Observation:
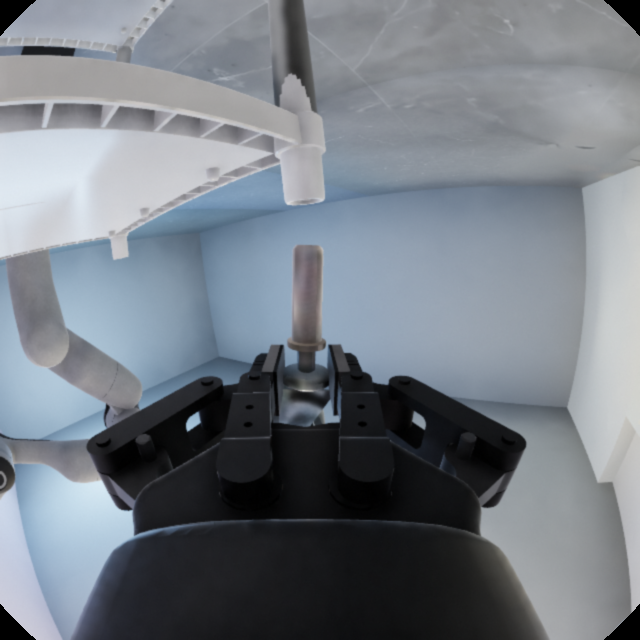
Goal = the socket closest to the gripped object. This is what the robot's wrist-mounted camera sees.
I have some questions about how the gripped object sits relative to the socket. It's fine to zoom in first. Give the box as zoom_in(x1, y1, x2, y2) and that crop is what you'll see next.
zoom_in(180, 140, 390, 350)
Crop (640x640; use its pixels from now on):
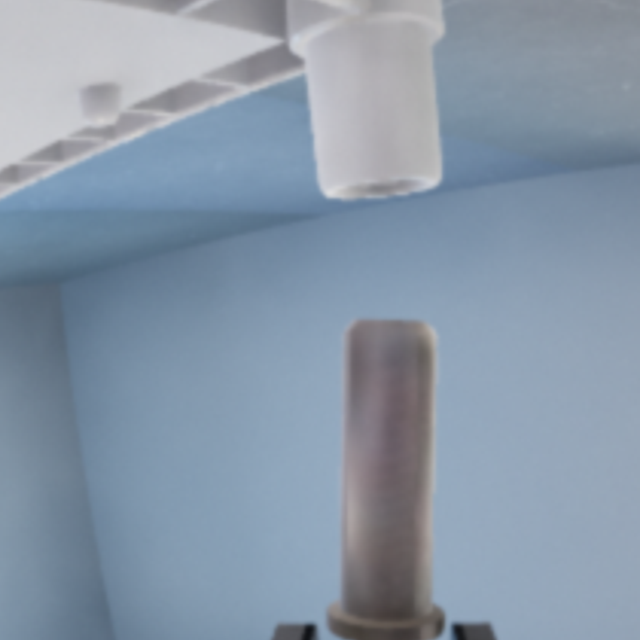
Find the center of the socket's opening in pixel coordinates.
(381, 188)
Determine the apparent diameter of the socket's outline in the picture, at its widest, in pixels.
94
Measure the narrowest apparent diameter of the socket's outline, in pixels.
14
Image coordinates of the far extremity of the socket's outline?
(382, 195)
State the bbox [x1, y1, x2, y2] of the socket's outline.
[335, 179, 428, 196]
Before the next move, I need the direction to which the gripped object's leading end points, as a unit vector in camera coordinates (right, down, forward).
[0.04, -0.97, -0.23]
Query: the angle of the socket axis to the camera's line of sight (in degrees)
81.0
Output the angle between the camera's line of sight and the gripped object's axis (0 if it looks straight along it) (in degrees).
88.6
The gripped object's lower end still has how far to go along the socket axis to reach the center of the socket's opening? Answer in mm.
22.2 mm
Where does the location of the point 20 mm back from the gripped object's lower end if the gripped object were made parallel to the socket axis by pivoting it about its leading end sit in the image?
(403, 447)
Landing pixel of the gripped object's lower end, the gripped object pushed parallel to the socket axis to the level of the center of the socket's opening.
(376, 180)
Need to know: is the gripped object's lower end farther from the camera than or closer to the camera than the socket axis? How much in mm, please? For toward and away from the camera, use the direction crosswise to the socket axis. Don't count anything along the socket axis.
Unclear from this view: probably between 14.0 mm closer and 0.0 mm. A closer look or another angle would help.
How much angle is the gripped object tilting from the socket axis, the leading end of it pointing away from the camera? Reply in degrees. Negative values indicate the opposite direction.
0.9
